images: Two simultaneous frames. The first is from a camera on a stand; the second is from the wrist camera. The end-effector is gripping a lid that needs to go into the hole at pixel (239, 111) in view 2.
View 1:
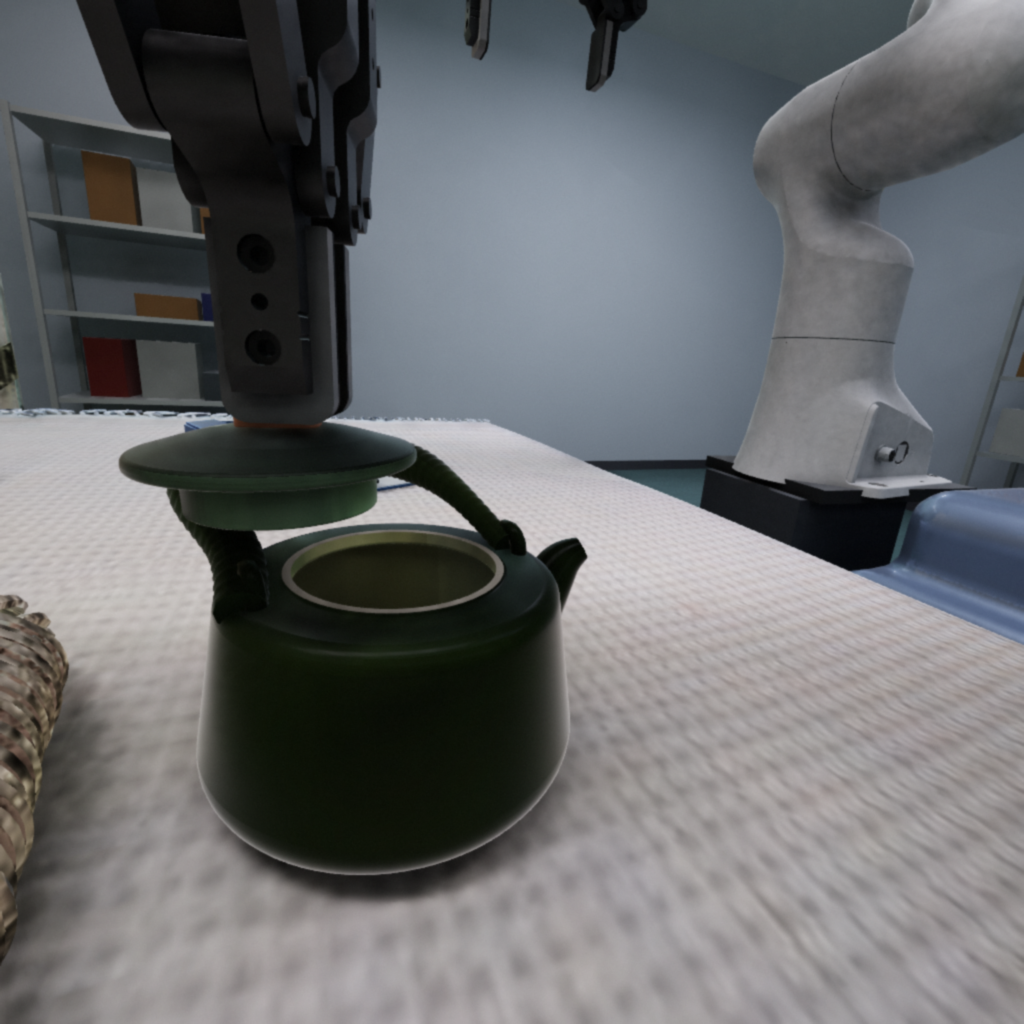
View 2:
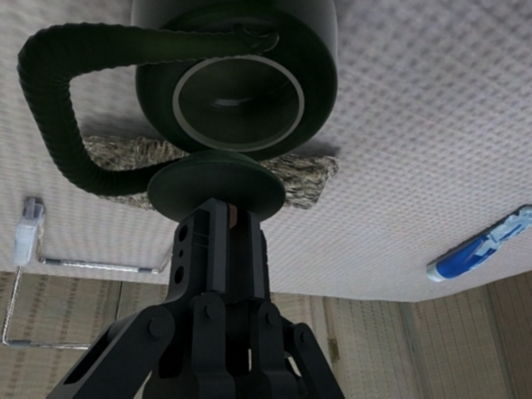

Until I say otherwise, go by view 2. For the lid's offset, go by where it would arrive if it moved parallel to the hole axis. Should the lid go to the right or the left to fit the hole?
It should go to the right.

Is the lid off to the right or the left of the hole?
It's off to the left.

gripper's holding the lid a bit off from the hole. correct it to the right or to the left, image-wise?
to the right

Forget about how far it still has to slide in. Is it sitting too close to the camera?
No

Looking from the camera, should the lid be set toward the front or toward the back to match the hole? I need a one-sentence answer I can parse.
It should be set toward the front.
